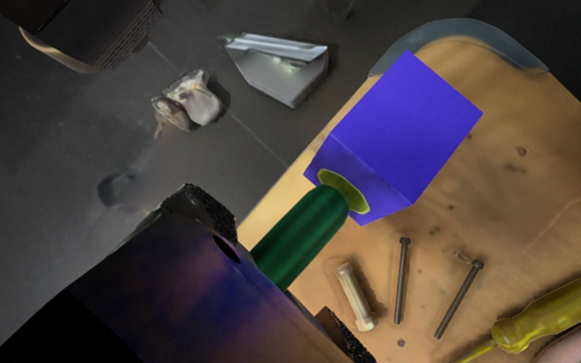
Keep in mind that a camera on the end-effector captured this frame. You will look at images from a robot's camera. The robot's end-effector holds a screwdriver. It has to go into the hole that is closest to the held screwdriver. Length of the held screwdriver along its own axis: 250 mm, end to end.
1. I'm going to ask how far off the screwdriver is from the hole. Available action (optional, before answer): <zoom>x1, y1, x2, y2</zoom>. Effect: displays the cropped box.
<zoom>240, 130, 410, 300</zoom>
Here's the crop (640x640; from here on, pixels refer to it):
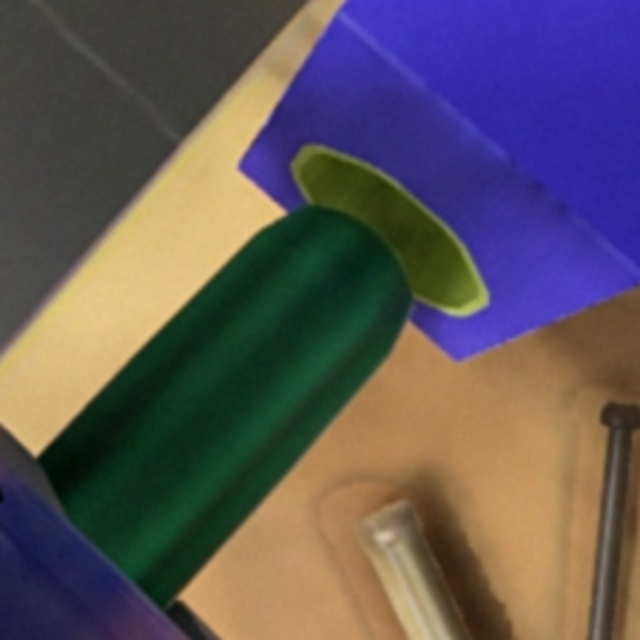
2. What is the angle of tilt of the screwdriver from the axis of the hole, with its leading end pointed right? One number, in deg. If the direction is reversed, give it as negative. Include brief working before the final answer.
Leading end at (372, 239)
30 mm back along its center line: (208, 415)
If it were straight, that would be at (218, 419)
The difference has a component of 10.0 px left
At about 8.37 px/mm, that's 10.0 / 8.37 = 1.2 mm
Its rear end leans asin(1.2 / 30) = 2° that way, so its leading end points right
So: 2
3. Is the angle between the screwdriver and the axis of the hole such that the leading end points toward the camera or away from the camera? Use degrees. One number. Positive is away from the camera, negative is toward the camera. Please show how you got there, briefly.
If it were straight, the screwdriver would be seen about 70° from end-on
It's seen about 76° from end-on
Its rear end leans 76 - 70 = 6° away from the camera, so its leading end points toward the camera
So: -6
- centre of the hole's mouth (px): (386, 232)
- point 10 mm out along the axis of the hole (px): (336, 290)
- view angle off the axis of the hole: 70 degrees
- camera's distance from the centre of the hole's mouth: 17.9 cm
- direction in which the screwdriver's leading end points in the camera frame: [0.69, -0.70, 0.18]
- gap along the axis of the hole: 1.3 mm
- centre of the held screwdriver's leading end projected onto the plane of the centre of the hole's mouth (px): (378, 232)
